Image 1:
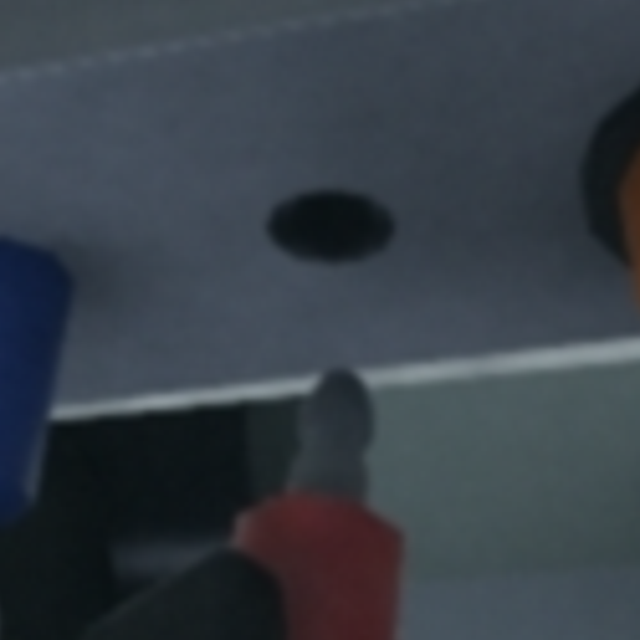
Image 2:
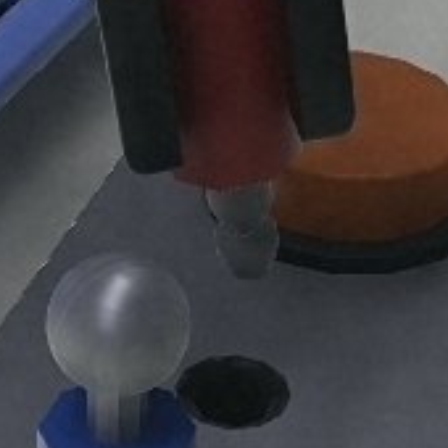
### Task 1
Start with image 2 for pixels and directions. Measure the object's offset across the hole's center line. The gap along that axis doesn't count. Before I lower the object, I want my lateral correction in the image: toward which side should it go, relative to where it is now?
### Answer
The left.

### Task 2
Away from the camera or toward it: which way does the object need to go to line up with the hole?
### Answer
toward

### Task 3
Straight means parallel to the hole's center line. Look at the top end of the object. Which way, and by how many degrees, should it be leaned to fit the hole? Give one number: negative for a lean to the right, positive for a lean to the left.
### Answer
-10°
